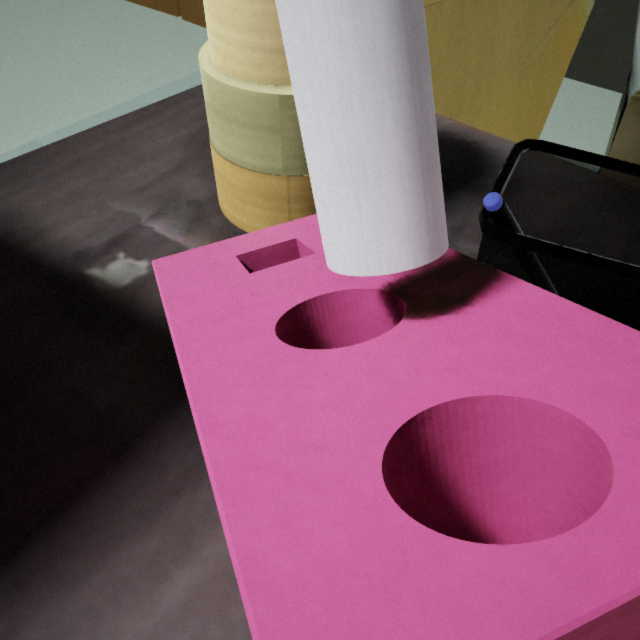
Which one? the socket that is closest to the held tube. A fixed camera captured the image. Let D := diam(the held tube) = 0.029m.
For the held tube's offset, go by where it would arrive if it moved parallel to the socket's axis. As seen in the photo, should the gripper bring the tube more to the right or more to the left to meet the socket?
It should bring it more to the left.

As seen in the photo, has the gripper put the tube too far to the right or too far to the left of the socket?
It has put it too far to the right.

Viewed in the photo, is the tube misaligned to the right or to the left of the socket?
Right

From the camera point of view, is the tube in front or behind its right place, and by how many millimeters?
In front, 3 mm

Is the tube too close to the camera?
Yes.
